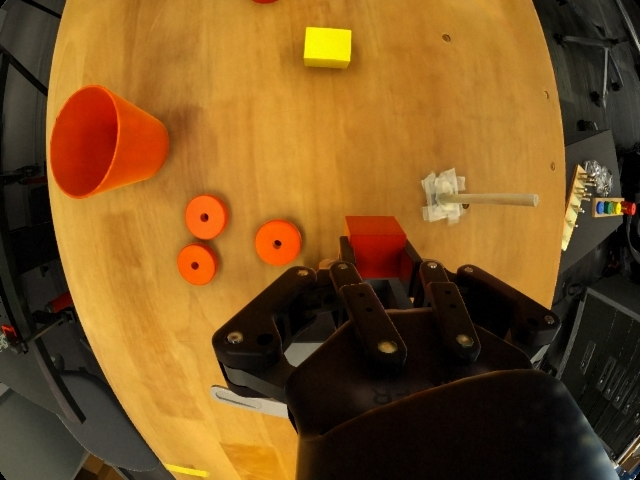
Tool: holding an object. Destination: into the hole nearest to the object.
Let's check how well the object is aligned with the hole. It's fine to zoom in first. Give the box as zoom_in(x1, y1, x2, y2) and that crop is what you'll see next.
zoom_in(300, 210, 430, 340)
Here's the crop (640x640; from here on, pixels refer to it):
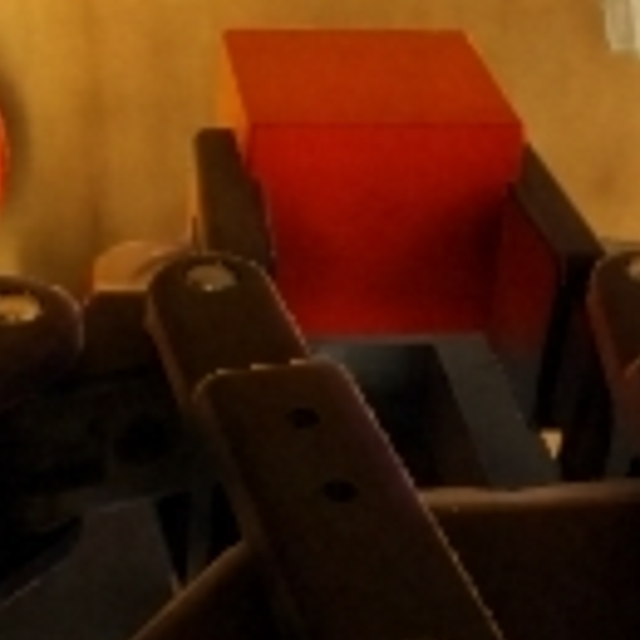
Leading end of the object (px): [350, 270]
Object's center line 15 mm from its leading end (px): [359, 168]
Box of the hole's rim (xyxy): [186, 342, 500, 515]
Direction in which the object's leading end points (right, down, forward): [0.01, 0.91, 0.42]
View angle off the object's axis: 60 degrees
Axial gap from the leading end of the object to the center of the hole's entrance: 17 mm
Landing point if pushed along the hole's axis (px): [339, 377]
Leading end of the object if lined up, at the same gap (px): [345, 311]
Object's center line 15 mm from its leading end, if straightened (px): [359, 168]

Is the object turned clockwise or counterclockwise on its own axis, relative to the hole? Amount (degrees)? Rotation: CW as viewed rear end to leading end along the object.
2 degrees clockwise

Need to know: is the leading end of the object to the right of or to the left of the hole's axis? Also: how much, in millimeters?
0 mm

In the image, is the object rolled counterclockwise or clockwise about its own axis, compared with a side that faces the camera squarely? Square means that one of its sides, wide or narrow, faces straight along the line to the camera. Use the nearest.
Counterclockwise

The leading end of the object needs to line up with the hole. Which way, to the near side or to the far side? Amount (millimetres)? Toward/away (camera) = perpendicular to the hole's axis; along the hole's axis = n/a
10 mm to the near side
